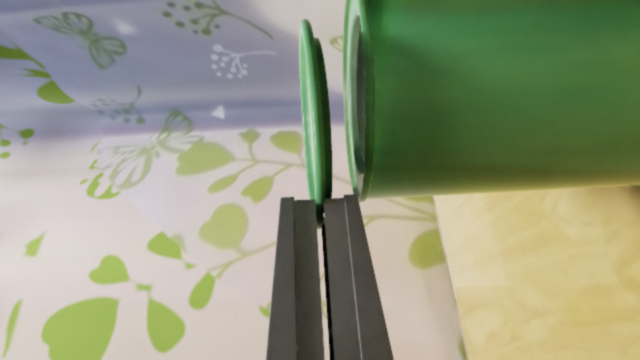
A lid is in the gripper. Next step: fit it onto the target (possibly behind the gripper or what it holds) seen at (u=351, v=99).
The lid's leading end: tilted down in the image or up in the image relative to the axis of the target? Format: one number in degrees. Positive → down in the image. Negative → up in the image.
0
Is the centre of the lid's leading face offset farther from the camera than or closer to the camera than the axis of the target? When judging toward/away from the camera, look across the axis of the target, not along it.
Closer
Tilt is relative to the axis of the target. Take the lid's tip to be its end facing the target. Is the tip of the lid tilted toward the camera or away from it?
away
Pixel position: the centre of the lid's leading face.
(320, 128)
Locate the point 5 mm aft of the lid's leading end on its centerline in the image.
(309, 129)
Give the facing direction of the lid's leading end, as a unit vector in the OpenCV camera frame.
[0.99, -0.08, 0.08]
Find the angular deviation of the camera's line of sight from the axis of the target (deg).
84°
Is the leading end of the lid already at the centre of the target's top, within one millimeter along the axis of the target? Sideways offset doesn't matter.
No
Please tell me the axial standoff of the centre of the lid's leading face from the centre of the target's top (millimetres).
16 mm
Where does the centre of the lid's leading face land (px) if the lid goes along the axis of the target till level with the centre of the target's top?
(357, 126)
